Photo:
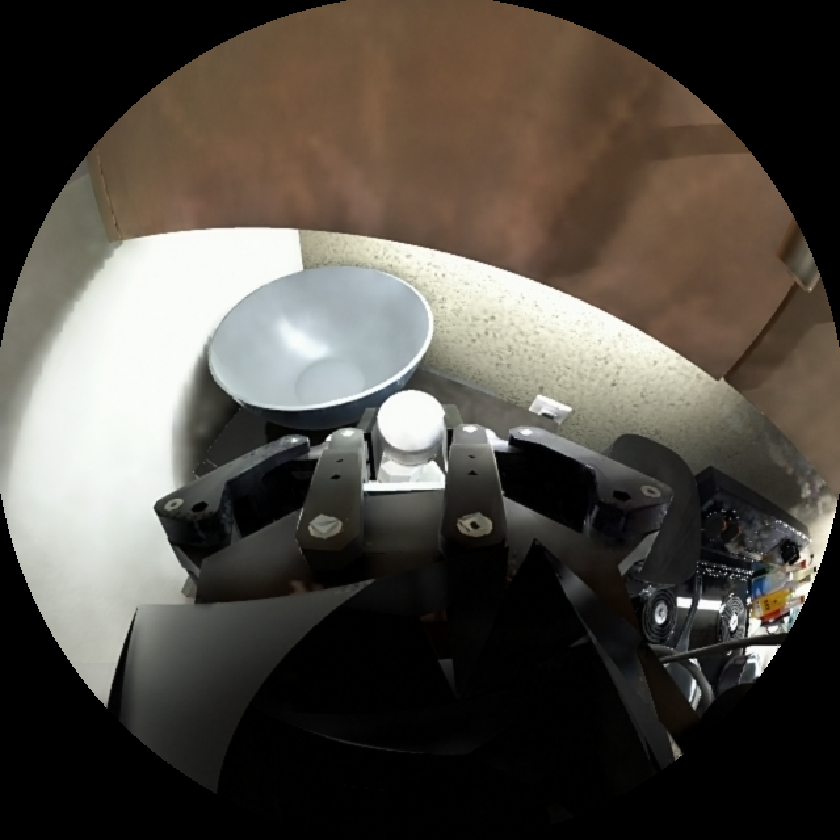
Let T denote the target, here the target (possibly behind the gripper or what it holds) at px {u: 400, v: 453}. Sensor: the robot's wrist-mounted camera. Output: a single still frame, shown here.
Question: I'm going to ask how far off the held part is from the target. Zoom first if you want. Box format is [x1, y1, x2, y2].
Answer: [330, 380, 470, 520]
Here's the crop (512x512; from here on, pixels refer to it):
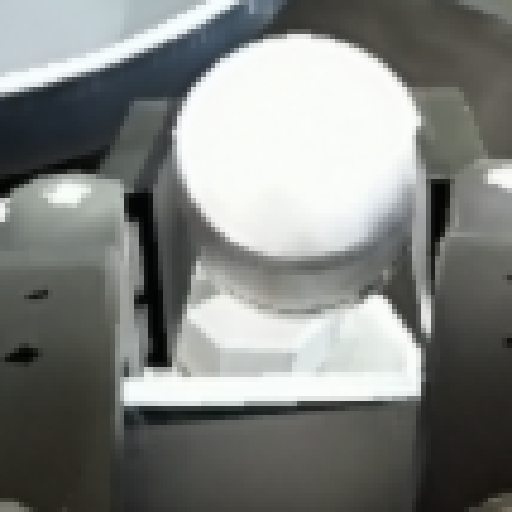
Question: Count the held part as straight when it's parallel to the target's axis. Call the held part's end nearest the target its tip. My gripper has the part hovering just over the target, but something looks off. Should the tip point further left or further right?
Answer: Further left.
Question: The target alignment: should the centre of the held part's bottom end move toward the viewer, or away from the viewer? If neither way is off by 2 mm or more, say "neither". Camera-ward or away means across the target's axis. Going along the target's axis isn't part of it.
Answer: toward
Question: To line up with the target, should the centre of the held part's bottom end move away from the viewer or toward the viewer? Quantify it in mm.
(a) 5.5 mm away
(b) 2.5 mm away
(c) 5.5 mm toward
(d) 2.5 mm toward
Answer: c
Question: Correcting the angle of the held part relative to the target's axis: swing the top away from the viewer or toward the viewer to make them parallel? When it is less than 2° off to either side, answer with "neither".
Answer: away
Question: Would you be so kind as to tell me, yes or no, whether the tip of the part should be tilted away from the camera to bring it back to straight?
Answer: No
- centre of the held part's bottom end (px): (301, 207)
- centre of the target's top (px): (259, 267)
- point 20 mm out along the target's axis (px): (266, 191)
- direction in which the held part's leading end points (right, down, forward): [0.01, 0.36, 0.93]
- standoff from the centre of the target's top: 8.4 mm
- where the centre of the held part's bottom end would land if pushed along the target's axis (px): (297, 238)
